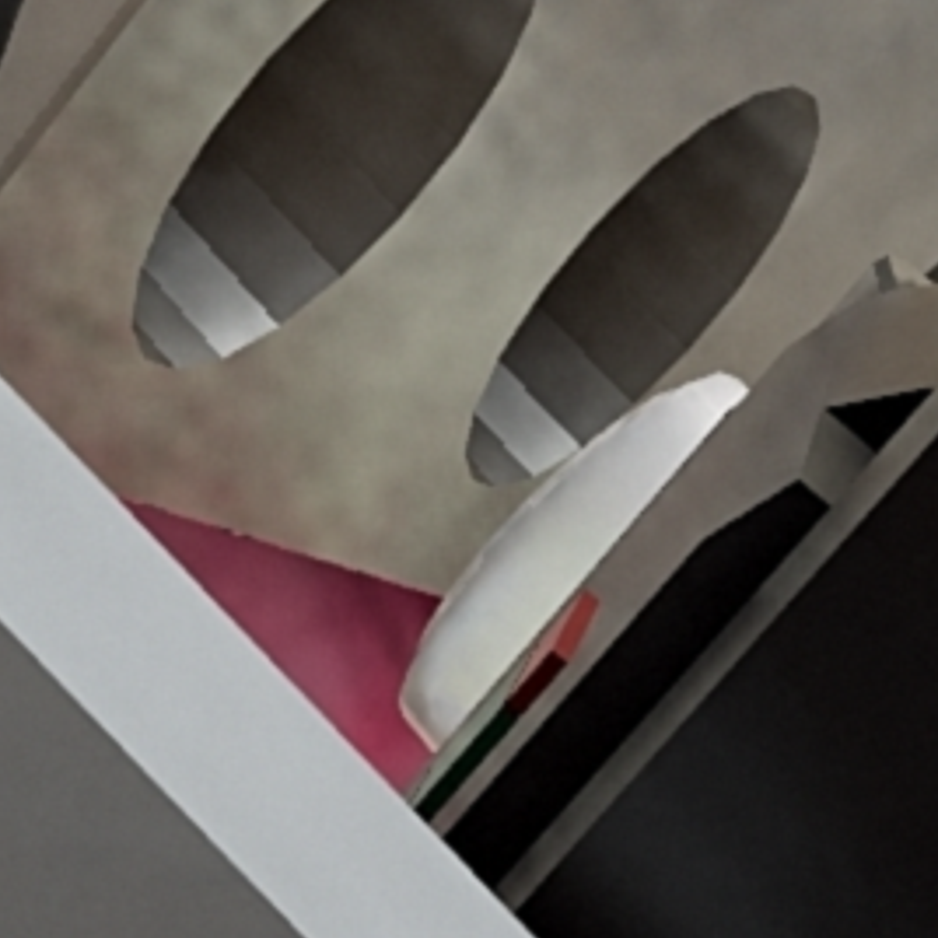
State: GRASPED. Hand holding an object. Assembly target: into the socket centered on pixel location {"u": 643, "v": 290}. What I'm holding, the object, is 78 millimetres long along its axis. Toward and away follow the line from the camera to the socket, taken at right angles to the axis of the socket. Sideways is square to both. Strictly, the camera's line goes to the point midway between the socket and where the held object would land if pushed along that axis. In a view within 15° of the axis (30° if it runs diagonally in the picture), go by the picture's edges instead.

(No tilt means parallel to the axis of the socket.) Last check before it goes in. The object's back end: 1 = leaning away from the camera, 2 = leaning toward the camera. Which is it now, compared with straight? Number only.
1
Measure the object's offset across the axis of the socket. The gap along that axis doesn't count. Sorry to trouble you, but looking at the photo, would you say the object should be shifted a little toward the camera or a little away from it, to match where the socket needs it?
toward
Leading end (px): (553, 530)
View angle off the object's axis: 68°
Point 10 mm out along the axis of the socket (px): (761, 408)
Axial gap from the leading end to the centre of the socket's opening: 3.3 mm
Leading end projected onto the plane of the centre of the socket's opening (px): (516, 490)
